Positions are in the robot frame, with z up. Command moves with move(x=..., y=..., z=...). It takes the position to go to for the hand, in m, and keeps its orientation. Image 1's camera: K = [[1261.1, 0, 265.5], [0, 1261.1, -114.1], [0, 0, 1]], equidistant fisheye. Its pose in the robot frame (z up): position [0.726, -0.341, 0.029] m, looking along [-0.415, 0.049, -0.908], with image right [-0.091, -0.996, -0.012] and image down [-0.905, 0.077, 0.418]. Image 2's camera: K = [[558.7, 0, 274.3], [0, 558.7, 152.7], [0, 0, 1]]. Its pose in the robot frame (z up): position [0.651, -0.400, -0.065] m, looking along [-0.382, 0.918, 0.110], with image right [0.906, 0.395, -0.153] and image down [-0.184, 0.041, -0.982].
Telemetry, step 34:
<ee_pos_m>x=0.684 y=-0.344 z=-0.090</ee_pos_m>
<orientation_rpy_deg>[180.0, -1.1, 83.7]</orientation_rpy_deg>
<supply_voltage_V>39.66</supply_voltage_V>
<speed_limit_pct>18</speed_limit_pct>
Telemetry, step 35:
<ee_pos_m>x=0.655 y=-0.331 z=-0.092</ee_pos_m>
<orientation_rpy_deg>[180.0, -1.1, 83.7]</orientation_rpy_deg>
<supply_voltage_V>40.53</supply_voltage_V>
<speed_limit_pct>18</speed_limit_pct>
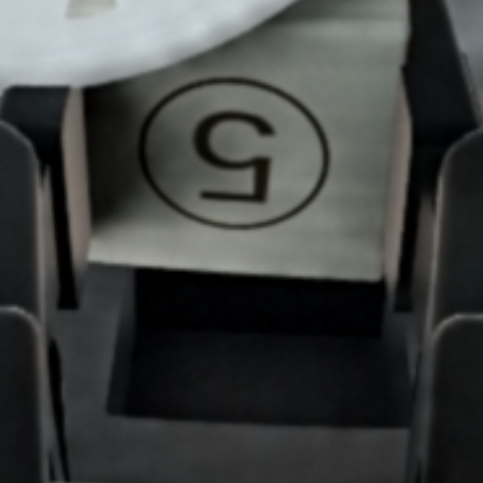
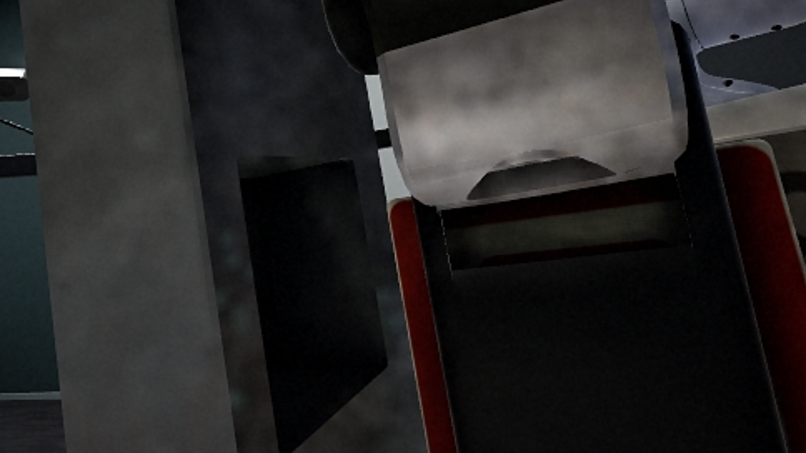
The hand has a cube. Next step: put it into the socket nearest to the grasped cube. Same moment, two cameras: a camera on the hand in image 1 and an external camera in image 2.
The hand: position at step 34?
x=0.684 y=-0.344 z=-0.090
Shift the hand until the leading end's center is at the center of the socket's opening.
move(x=0.641, y=-0.332, z=-0.085)
